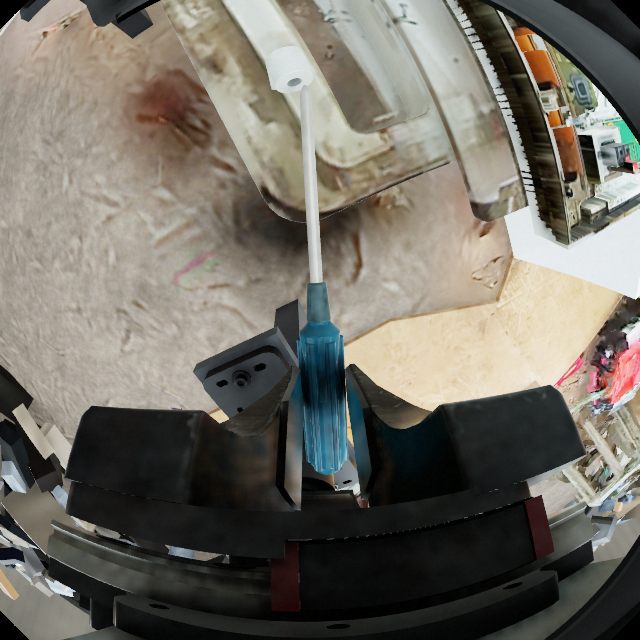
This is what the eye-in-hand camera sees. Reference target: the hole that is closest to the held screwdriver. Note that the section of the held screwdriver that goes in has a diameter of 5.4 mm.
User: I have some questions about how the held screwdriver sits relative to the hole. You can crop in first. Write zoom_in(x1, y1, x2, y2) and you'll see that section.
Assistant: zoom_in(260, 50, 370, 160)
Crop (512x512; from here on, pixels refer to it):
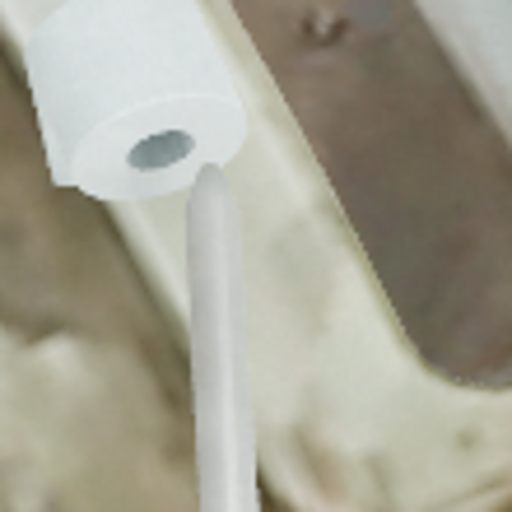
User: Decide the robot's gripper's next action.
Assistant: Tilt the held screwdriver's back end 16° right, pivoting on its leading end. Shift the held screwdriver 4.0 mm left and 0.7 mm closer to the camera. Then guide it straight in.
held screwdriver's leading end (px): (208, 163)
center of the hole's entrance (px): (160, 150)
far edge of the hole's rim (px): (167, 166)
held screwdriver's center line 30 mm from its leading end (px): (223, 420)
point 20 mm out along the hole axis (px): (222, 303)
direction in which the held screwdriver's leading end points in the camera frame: [-0.05, -0.97, -0.25]
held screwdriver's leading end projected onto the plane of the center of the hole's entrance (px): (199, 140)
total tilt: 16°
